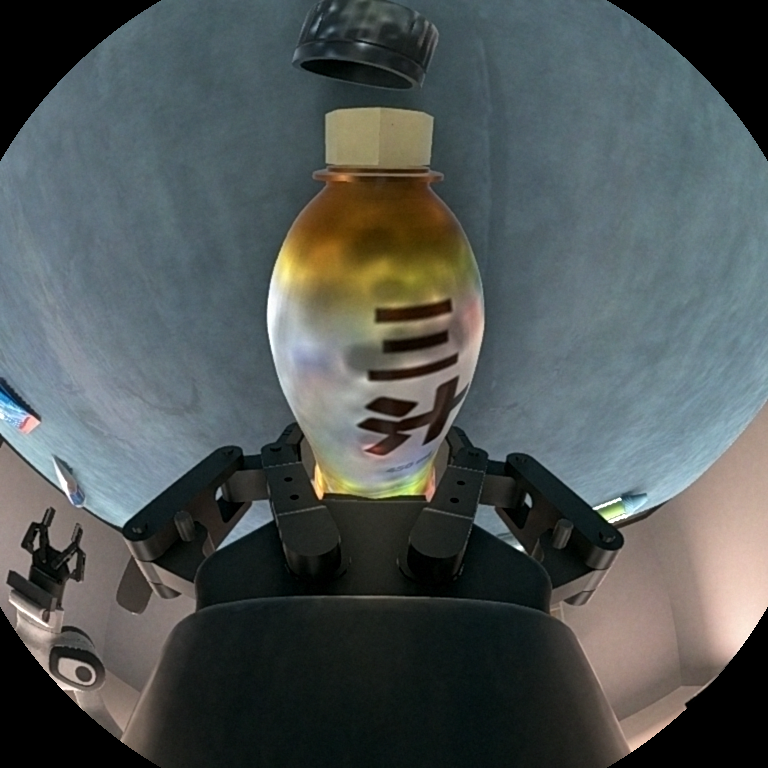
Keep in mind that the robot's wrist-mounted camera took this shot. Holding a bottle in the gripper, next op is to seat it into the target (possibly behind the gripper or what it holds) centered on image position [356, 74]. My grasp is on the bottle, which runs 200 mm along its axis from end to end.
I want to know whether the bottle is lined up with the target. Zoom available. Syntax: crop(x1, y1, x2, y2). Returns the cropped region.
crop(160, 20, 550, 410)
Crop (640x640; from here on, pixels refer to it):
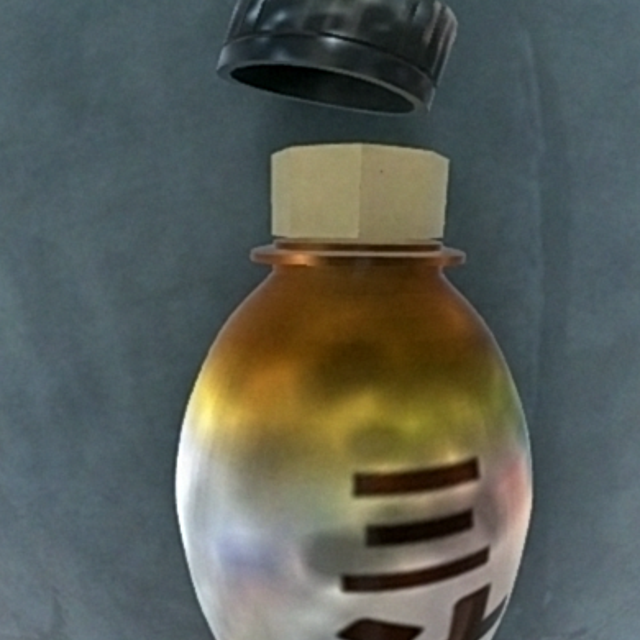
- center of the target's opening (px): (323, 88)
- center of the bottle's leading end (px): (360, 152)
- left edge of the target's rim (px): (230, 76)
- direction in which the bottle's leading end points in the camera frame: [0.03, -0.71, -0.70]
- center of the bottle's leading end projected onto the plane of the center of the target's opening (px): (377, 99)
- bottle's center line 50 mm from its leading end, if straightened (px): (289, 435)
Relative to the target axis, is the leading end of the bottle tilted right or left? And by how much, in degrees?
left, 13°
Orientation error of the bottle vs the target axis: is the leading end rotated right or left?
left
